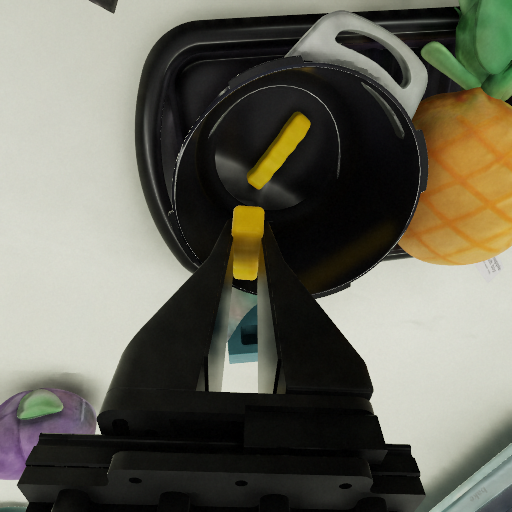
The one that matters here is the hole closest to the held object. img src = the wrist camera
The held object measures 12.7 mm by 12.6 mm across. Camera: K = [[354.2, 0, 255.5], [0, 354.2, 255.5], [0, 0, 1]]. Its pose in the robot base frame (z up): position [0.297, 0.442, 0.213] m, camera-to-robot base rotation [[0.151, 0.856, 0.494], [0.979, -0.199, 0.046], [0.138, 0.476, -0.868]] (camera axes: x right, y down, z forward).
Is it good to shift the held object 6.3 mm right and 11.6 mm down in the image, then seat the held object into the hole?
Not yet. Swing the held object's back end 3° up in the image, pivoting on its leading end. Roll it 8° counterclockwise, as seen from its back end. Then make that move, and slide it straight in.
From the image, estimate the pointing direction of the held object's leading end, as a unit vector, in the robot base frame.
[0.79, -0.08, -0.61]
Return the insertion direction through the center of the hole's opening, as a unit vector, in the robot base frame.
[0.81, -0.10, -0.58]
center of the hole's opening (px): x=250, y=334
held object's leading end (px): x=245, y=270
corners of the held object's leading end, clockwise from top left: x=235, y=259, x=256, y=260, x=254, y=281, x=233, y=280
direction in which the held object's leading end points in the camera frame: [-0.05, 0.40, 0.92]
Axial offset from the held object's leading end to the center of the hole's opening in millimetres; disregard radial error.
Unclear from nearly end-on: roughly 71 to 98 mm. A look from the side would help.
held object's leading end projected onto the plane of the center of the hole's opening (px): x=241, y=318
